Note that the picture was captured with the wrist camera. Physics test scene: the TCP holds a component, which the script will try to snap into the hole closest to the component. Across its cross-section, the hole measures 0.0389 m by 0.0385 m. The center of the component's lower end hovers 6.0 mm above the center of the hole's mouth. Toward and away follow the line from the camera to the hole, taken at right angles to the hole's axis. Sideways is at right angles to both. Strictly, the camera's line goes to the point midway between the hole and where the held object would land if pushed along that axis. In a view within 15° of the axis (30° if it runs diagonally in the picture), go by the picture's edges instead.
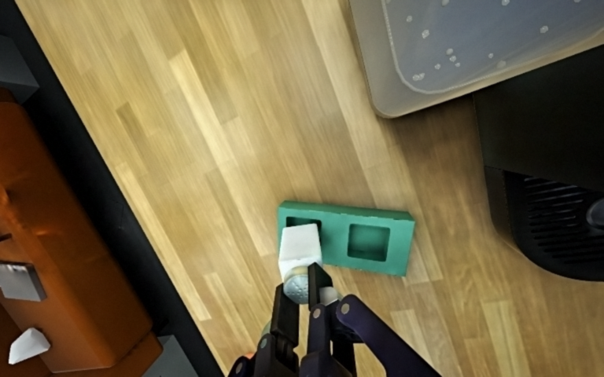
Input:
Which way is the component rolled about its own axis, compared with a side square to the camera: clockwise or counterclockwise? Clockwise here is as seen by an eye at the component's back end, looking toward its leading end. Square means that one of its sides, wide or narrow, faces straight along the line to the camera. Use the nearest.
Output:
counterclockwise

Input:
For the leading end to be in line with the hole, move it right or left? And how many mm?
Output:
left, 1.0 mm

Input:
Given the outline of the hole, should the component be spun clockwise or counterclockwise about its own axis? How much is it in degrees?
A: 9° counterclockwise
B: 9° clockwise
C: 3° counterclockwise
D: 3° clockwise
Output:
B

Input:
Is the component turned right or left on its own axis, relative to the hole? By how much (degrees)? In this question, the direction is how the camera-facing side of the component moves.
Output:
left, 9°

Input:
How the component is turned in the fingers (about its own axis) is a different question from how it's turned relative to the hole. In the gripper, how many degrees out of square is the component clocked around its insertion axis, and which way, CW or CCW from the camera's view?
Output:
31° CW

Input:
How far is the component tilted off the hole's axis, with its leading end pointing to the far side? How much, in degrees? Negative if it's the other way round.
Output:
-1

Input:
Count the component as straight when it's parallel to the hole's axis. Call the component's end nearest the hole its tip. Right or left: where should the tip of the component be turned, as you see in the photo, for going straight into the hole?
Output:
right
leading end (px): (302, 238)
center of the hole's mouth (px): (303, 234)
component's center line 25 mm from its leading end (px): (302, 254)
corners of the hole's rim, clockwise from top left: (285, 216), (321, 220), (320, 252), (286, 247)
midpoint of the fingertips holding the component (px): (303, 281)
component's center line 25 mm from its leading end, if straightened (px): (295, 251)
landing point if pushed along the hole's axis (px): (303, 236)
